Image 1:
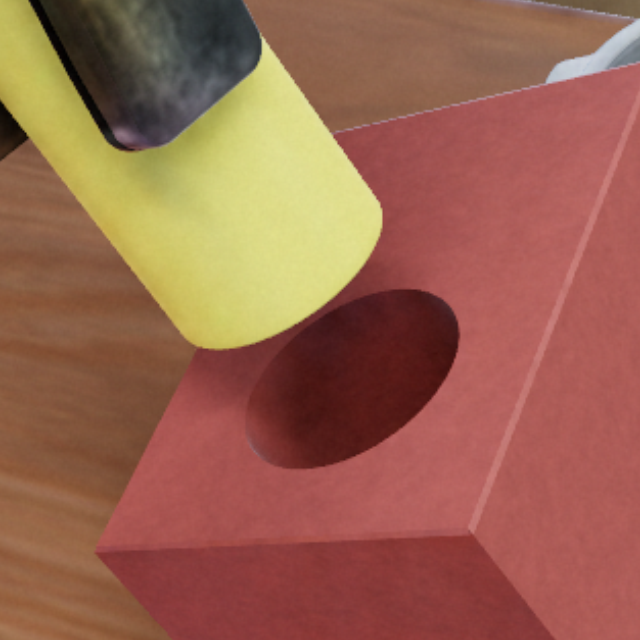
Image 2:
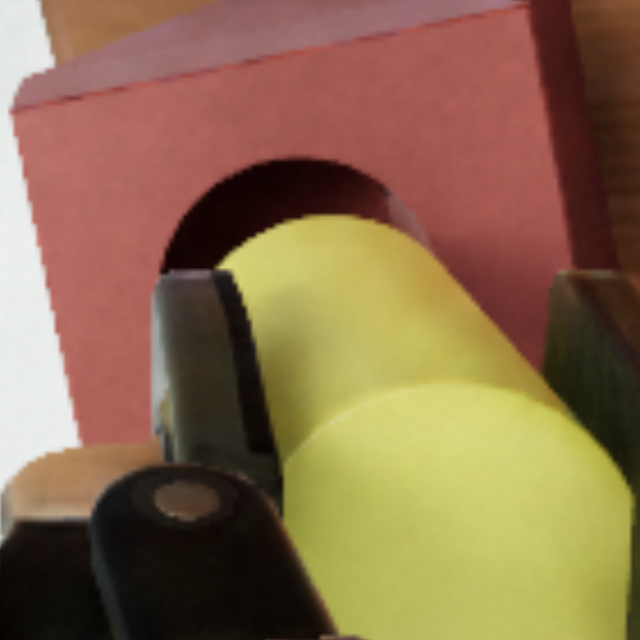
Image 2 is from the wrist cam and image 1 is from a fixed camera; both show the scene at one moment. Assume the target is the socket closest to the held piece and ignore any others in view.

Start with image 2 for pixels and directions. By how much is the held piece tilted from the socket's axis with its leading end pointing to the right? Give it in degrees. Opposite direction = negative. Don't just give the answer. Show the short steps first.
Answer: Leading end at x=327, y=354
50 mm back along its center line: x=421, y=529
If it were straight, that would be at x=400, y=500
The difference has a component of 21.7 px to the right
At about 12.96 px/mm, that's 21.7 / 12.96 = 1.7 mm
Its rear end leans asin(1.7 / 50) = 2° that way, so its leading end points to the left
=> -2
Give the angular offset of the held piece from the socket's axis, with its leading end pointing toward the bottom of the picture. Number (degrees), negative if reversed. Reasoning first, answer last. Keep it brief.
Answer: Leading end at x=327, y=354
50 mm back along its center line: x=421, y=529
If it were straight, that would be at x=400, y=500
The difference has a component of 28.5 px toward the bottom of the picture
At about 12.3 px/mm, that's 28.5 / 12.3 = 2.3 mm
Its rear end leans asin(2.3 / 50) = 3° that way, so its leading end points toward the top of the picture
=> -3
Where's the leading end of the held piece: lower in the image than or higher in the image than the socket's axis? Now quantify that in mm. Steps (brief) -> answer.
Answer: Leading end at x=327, y=354, socket at x=297, y=294
Gap along the axis ≈ 17.6 mm
Pushed straight in, it lands at x=310, y=318
Its miss has a component of 23.9 px toward the bottom of the picture
Scale that way ≈ 8.72 px/mm
Offset = 23.9 / 8.72 = 2.7 mm
=> 2.7 mm lower
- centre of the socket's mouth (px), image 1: x=348, y=376
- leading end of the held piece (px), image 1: x=279, y=268
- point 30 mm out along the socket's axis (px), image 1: x=222, y=215
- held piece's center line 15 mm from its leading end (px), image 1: x=215, y=181
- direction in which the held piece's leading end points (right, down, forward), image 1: [0.60, 0.72, 0.35]
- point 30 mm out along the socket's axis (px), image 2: x=327, y=355
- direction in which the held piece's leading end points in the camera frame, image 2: [0.05, -0.18, 0.98]
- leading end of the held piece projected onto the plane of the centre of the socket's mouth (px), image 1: x=351, y=360
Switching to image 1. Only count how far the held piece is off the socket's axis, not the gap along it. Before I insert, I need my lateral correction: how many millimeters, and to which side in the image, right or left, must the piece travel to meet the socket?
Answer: 1.5 mm, left
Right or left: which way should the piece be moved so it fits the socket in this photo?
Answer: left
